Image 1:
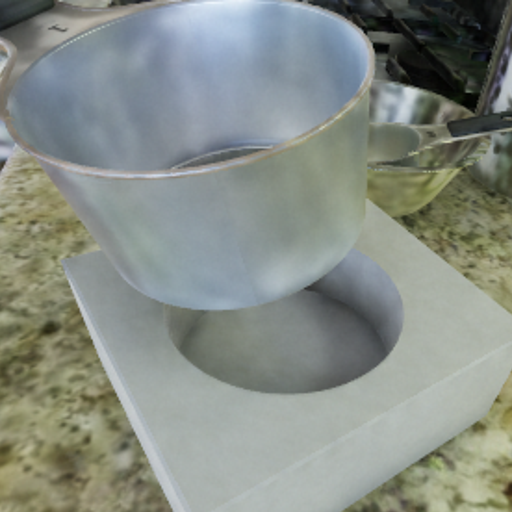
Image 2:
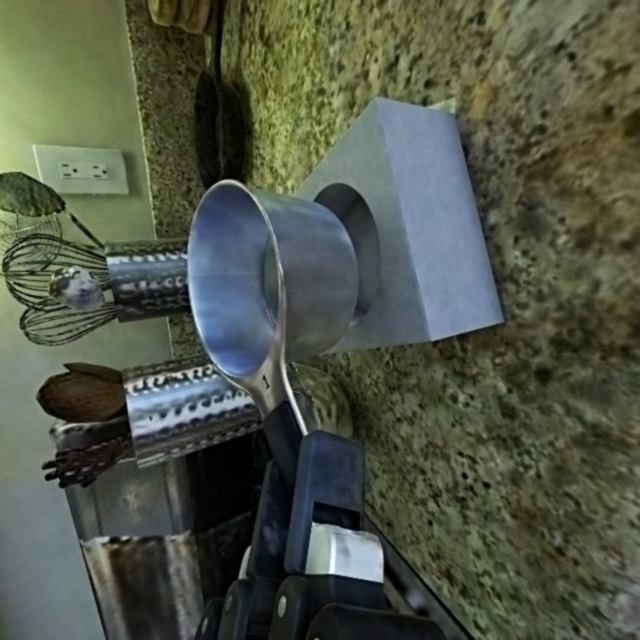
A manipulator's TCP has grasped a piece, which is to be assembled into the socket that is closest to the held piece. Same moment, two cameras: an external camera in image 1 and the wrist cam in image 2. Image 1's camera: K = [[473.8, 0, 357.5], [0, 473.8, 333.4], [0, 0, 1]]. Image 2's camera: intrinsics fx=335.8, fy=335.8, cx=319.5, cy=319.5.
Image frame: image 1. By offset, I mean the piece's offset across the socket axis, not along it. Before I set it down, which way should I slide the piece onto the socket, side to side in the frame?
Right
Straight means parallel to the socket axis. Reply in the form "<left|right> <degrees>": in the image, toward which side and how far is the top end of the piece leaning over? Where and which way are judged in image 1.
left 10
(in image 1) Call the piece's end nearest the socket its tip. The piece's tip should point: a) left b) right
a
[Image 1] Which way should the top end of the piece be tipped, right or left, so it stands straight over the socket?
It should be tipped right.
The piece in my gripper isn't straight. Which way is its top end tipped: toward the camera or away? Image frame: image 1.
Toward the camera.
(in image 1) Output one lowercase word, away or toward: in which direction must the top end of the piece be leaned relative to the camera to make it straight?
away
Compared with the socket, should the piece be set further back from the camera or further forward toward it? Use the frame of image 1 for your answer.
Further forward
